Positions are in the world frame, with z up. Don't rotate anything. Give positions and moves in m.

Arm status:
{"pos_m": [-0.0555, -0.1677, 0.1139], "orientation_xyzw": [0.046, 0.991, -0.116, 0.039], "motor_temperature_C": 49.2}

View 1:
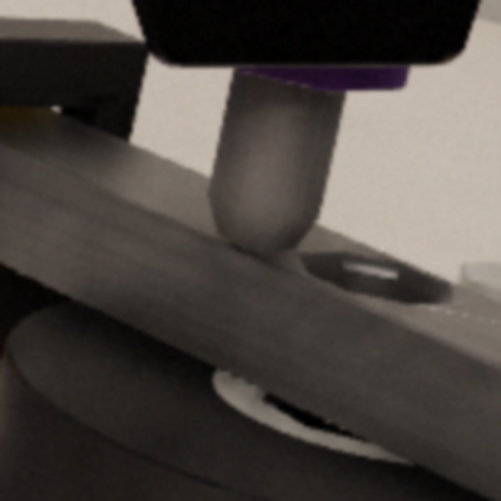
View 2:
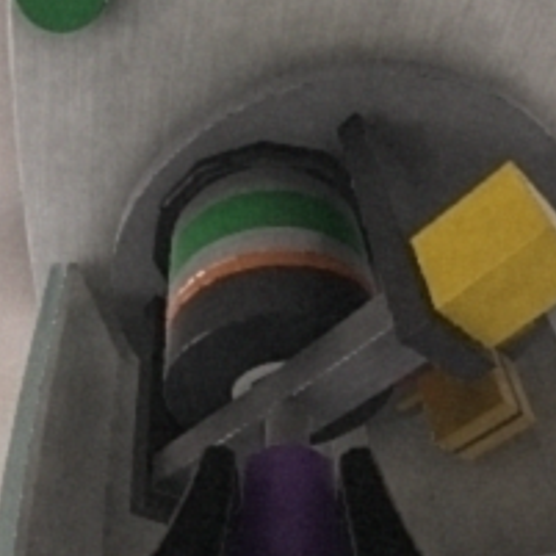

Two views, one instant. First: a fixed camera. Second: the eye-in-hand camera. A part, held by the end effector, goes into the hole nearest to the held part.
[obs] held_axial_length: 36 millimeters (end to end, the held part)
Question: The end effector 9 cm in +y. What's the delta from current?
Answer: [0.0000, 0.0900, 0.0000]
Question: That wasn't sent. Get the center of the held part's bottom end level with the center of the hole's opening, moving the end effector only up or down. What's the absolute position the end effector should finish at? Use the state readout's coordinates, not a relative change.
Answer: [-0.0555, -0.1677, 0.1130]
